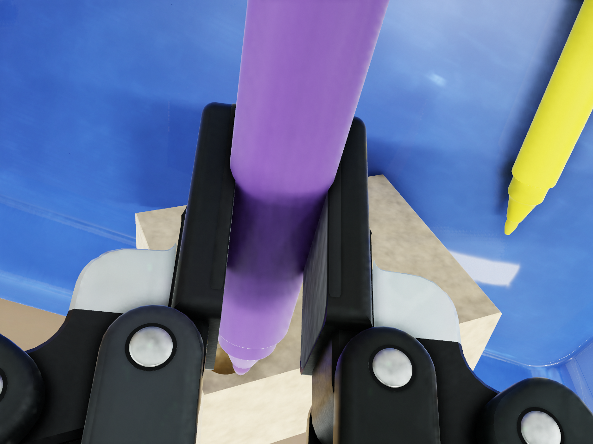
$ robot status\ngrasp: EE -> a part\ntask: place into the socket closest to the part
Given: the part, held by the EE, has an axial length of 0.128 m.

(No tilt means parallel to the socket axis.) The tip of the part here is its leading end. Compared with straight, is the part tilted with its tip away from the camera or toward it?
It's tilted with its tip away from the camera.
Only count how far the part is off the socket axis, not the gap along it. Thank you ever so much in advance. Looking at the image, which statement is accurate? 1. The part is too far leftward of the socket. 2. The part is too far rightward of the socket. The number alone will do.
2
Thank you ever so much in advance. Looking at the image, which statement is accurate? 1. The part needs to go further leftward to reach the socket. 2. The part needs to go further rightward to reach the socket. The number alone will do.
1
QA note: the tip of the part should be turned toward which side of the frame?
Right
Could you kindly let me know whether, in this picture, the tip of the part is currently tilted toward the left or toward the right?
The tip is tilted toward the left.
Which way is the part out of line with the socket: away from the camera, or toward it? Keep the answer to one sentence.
It is out of line toward the camera.
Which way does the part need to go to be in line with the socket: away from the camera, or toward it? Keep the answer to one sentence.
It needs to go away from the camera.
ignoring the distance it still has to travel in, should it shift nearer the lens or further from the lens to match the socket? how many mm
further from the lens, 6 mm
